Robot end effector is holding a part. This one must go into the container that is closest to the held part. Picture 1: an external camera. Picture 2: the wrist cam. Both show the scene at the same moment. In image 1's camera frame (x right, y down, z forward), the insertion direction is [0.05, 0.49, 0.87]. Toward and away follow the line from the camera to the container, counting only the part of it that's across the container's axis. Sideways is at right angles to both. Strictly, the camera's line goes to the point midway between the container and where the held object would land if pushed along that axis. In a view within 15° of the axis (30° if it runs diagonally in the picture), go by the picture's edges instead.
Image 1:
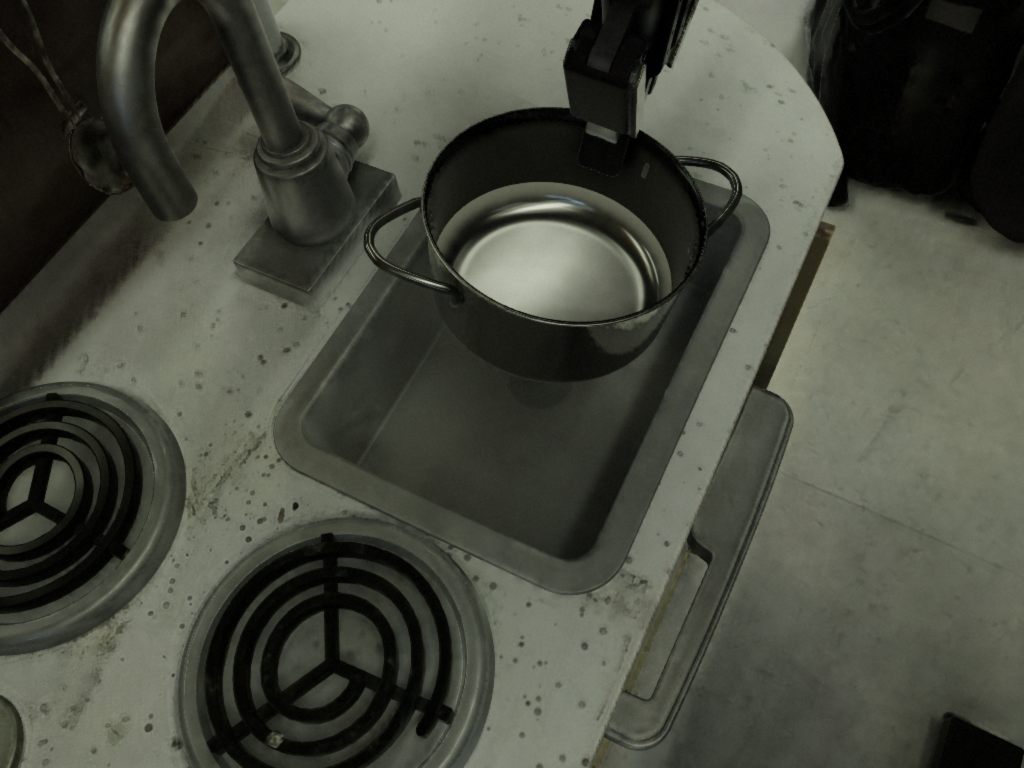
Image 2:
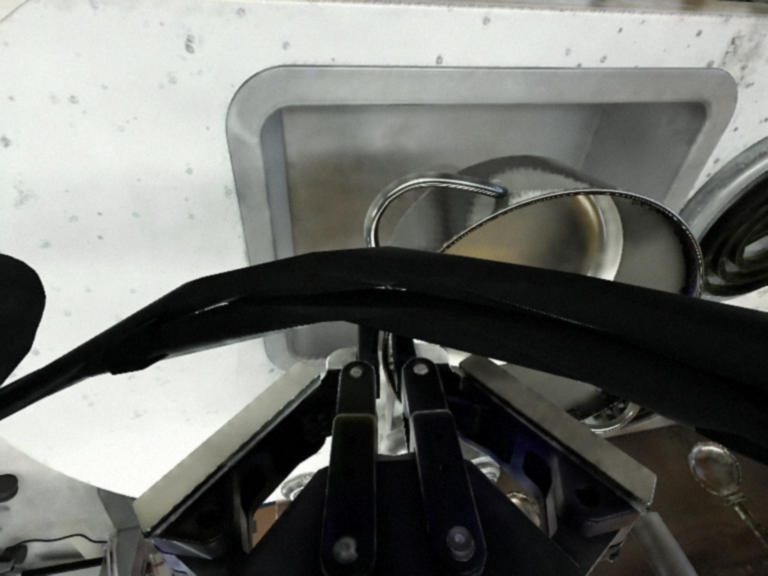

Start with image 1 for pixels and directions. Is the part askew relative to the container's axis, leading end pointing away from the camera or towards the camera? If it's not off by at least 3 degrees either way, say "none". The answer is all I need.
none
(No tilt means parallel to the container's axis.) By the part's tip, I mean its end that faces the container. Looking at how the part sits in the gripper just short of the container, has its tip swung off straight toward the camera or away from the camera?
Its tip has swung 2° toward the camera.
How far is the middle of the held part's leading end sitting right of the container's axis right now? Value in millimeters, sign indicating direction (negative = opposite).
8.2
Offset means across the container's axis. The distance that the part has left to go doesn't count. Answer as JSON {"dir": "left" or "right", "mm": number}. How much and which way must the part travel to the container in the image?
{"dir": "left", "mm": 8.2}
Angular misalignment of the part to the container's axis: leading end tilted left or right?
left
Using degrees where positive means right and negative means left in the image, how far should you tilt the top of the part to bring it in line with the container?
-8°
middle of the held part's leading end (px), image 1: (549, 290)
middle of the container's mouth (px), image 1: (534, 318)
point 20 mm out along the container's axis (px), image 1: (533, 296)
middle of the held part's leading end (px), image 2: (492, 262)
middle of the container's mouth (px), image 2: (478, 247)
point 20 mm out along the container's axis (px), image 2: (492, 268)
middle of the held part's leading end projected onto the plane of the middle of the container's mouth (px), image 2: (474, 237)
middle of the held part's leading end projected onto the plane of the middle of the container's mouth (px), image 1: (549, 317)
